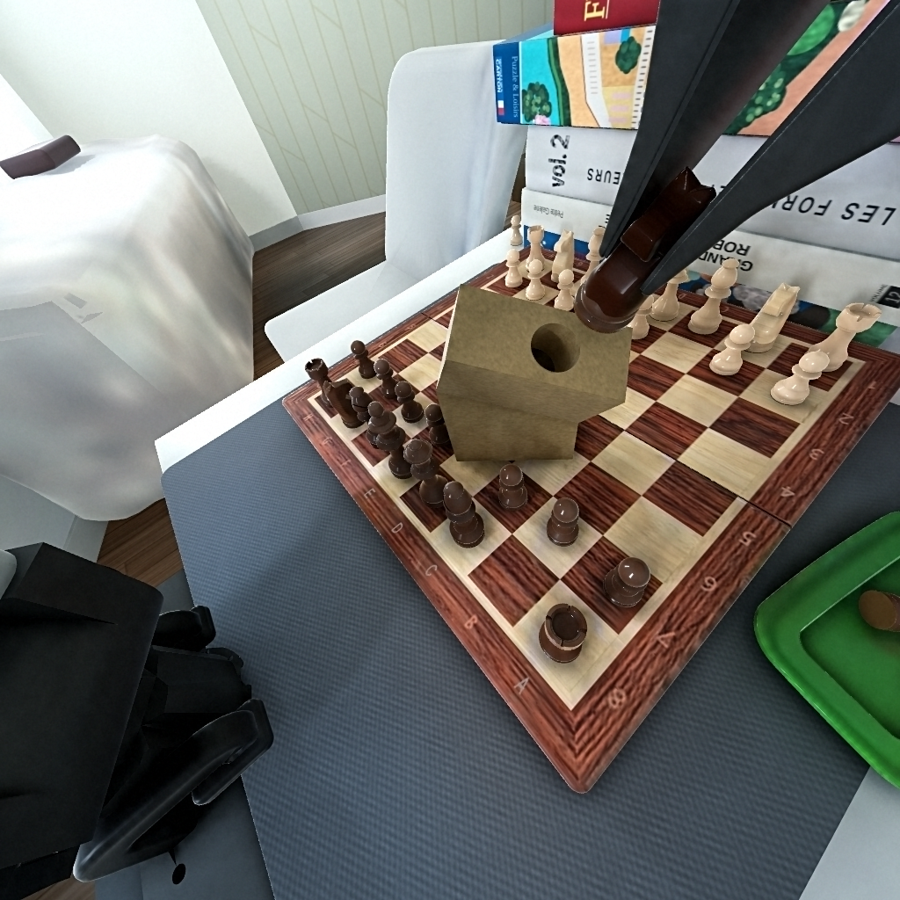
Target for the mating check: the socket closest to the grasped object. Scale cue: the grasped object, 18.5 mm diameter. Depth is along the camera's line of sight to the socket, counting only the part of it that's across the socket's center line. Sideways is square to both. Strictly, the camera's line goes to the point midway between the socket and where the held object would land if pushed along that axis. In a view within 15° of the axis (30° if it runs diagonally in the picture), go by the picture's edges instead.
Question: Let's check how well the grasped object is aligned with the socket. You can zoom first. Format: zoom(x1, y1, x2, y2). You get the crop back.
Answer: zoom(430, 190, 710, 470)
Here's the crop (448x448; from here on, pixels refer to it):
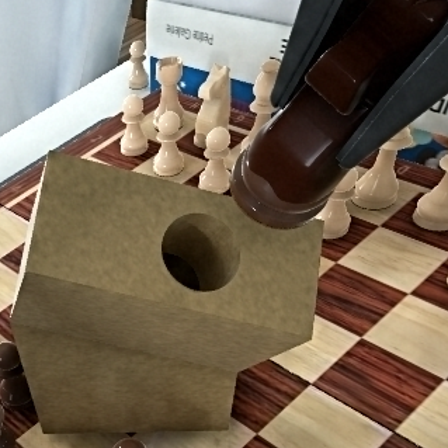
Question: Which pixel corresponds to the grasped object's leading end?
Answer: (276, 188)
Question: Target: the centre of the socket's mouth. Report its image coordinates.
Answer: (201, 251)
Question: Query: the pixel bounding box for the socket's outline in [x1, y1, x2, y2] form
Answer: [161, 213, 240, 291]
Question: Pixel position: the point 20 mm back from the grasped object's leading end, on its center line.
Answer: (336, 103)
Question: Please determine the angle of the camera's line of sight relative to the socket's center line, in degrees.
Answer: 34.1
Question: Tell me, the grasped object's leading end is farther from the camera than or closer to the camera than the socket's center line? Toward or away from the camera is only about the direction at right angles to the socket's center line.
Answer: Farther
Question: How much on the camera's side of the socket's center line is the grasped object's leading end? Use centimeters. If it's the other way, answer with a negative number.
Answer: -0.17
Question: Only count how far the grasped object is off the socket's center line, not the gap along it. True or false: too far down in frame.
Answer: True
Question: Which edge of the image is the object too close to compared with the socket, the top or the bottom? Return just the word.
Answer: bottom
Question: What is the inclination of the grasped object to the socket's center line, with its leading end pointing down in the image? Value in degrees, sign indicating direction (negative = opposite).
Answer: 8.6
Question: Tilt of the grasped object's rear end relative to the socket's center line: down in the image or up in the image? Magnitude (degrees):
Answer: 8.6° up
